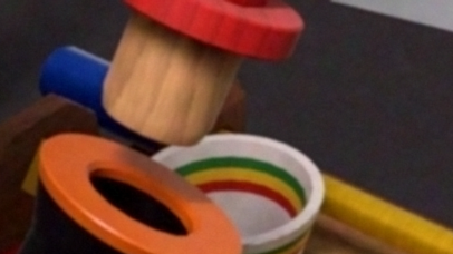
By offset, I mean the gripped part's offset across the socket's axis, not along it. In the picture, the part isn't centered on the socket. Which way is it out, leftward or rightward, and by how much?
Leftward, 3.7 mm
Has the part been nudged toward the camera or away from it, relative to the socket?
Away from it
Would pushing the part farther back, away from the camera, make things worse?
Yes
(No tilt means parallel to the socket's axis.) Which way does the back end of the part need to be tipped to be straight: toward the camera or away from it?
The back end needs to be tipped toward the camera.
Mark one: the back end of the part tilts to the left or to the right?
left
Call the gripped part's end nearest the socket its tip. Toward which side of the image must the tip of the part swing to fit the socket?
Left
